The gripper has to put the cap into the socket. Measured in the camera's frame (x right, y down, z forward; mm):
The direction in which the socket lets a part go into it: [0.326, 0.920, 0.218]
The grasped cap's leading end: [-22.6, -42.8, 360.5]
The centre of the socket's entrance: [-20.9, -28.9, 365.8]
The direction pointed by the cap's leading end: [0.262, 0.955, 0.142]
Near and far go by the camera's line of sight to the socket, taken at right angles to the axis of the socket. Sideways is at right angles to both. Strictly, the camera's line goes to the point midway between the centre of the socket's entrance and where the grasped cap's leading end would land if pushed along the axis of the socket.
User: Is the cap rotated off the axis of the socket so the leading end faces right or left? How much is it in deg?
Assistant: 4° left
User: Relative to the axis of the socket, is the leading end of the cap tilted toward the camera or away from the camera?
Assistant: Toward
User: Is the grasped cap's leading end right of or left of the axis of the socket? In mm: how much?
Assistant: 3 mm right
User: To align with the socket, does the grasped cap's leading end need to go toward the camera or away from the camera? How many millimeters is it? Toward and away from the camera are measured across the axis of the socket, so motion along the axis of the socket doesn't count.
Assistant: 2 mm away
